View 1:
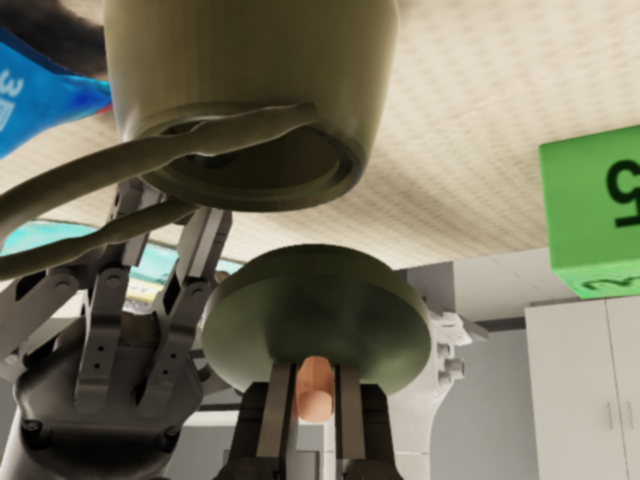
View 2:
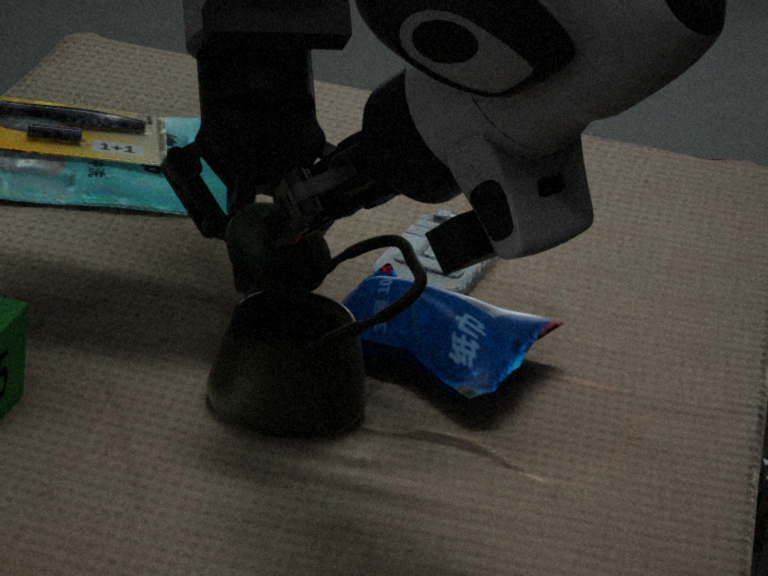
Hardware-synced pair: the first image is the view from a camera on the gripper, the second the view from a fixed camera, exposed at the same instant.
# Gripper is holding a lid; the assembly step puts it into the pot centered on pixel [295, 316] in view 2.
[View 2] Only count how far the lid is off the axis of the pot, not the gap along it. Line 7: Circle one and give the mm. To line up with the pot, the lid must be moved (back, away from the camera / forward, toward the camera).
Back, away from the camera, 14.7 mm
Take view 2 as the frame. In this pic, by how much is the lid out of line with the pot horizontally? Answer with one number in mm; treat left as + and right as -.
+18.6 mm
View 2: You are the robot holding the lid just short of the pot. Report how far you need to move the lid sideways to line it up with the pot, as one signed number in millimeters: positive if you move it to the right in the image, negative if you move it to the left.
+18.6 mm
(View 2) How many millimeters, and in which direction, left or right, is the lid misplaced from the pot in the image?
18.6 mm, left
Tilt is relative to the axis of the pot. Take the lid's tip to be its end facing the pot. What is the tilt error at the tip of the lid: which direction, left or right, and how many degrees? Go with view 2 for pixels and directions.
Left, 19°
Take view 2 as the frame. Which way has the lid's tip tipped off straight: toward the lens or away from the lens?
Away from the lens, by 18°.
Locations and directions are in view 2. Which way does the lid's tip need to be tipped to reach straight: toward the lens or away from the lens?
Toward the lens, by 18°.
